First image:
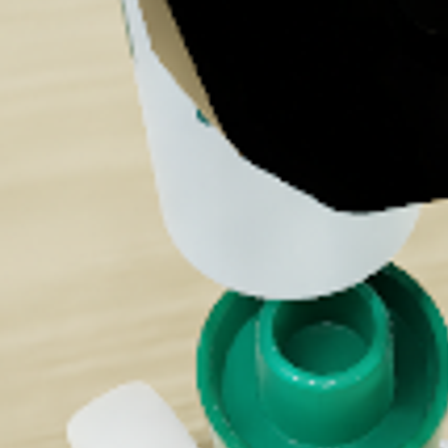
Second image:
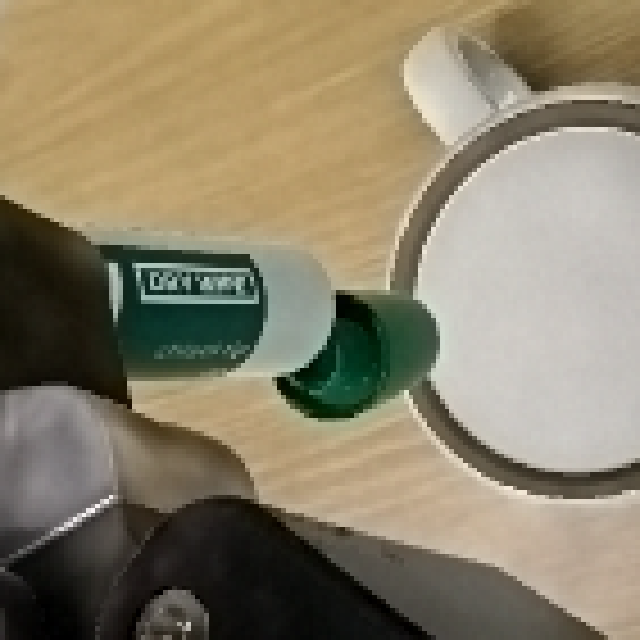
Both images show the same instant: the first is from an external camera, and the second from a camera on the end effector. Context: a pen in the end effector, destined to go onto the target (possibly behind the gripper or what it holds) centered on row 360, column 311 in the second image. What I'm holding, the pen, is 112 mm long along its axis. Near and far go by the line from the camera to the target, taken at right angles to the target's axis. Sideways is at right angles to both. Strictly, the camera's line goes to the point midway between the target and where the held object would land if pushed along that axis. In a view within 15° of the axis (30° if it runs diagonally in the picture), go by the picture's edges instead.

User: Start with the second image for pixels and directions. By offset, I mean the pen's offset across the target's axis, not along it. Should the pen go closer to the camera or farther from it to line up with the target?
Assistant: Closer
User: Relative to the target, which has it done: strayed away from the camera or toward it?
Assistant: away
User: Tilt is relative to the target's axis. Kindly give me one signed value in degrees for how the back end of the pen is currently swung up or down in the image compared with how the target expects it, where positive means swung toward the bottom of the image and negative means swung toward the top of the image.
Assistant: -4°
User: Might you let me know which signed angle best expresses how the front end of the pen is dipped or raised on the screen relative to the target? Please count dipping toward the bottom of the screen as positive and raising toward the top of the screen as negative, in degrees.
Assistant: +4°
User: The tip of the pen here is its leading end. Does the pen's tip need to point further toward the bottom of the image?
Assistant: No
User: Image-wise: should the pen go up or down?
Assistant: Down
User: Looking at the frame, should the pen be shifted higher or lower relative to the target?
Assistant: Lower
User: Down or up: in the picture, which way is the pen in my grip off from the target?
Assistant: up
